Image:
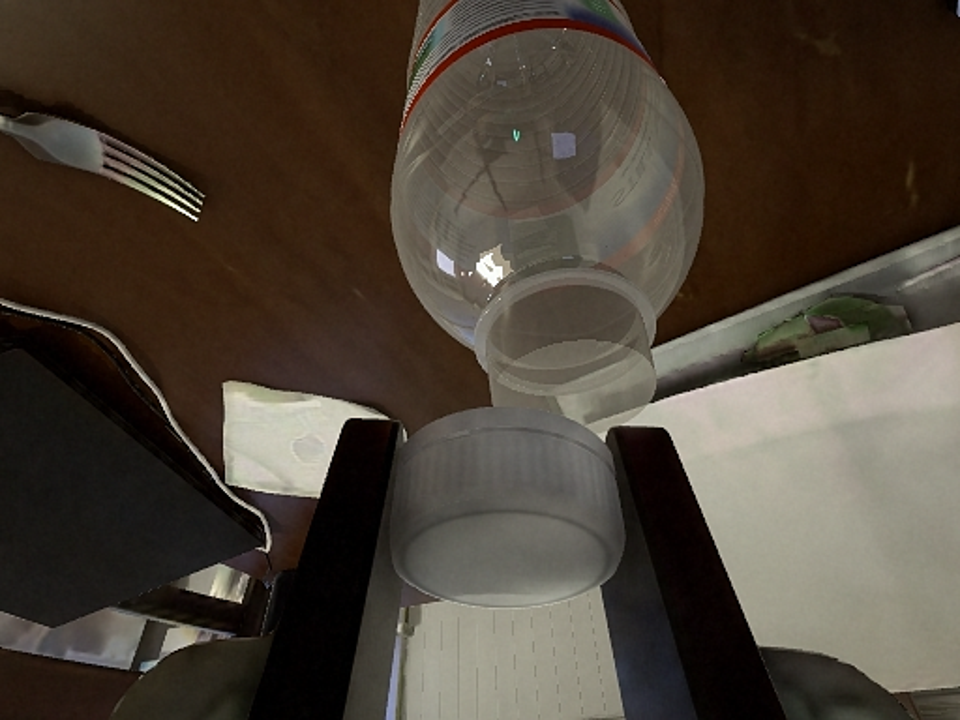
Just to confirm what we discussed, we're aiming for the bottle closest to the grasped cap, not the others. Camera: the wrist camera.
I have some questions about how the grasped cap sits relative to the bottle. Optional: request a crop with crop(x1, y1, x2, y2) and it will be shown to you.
crop(240, 150, 810, 720)
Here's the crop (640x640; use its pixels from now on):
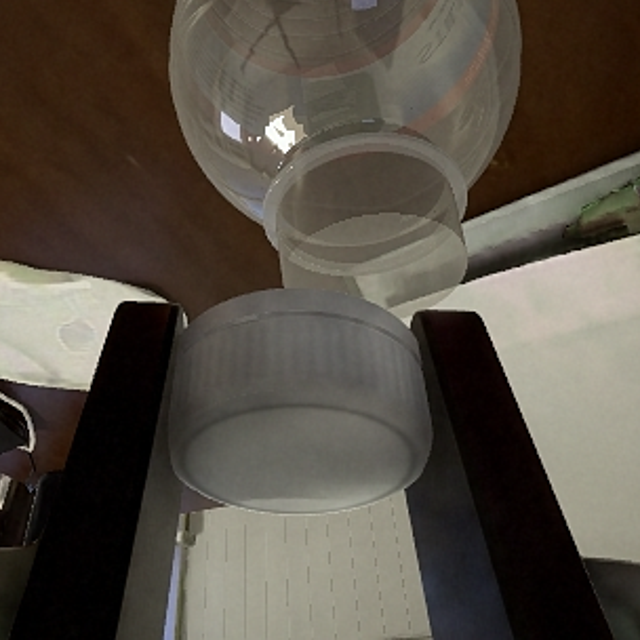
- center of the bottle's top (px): (373, 275)
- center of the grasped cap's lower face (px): (295, 368)
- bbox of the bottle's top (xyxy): [281, 212, 468, 325]
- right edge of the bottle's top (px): (468, 265)
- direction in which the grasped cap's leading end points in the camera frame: [0.02, -0.68, 0.73]
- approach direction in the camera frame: [-0.02, -0.76, 0.65]
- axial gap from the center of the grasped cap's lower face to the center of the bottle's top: 13.9 mm
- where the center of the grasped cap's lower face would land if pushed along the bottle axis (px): (290, 272)

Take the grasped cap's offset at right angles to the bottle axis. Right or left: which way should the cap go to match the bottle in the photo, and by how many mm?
Right, 10.9 mm

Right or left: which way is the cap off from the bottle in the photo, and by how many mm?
Left, 10.9 mm

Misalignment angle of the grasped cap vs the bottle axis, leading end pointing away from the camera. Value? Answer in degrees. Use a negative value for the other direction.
6

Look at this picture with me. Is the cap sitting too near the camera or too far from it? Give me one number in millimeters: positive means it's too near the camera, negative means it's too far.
+2.5 mm

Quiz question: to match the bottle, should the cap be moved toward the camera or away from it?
Away from it
